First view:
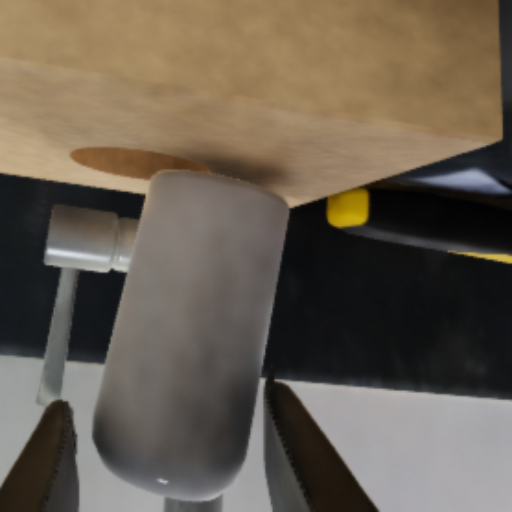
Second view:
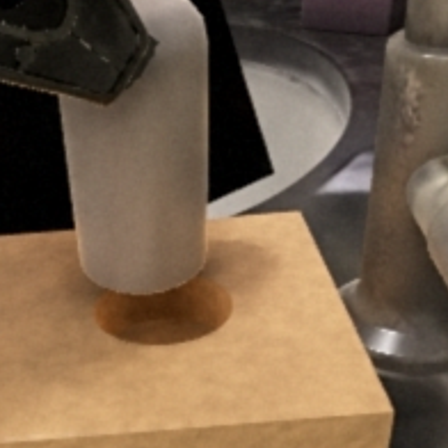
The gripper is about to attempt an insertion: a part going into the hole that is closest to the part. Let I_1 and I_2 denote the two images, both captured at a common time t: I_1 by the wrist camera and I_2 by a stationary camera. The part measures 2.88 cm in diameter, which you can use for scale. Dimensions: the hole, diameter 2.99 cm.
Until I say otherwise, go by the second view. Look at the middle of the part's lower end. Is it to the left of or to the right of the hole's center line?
left
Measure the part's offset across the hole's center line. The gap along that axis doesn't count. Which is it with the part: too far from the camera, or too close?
Too far from the camera, 16.7 mm.
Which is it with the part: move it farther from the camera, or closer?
Move it closer to the camera, 16.7 mm.
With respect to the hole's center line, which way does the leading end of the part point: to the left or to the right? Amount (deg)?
1° left
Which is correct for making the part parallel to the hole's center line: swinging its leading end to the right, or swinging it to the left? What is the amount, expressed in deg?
1° right
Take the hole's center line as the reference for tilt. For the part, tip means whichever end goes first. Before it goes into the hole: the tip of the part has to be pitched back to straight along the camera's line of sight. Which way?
Toward the lens
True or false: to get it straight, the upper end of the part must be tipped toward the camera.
False
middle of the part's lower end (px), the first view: x=219, y=188
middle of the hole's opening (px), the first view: x=139, y=166
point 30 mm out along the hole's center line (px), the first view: x=119, y=313
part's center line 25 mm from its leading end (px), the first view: x=193, y=311
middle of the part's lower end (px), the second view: x=143, y=260
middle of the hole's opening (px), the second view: x=163, y=306
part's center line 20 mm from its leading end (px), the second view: x=138, y=179
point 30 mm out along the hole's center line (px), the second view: x=154, y=169
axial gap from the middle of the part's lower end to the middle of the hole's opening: 2.7 mm
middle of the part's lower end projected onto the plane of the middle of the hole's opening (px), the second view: x=144, y=271
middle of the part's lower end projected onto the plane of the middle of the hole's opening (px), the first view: x=221, y=175
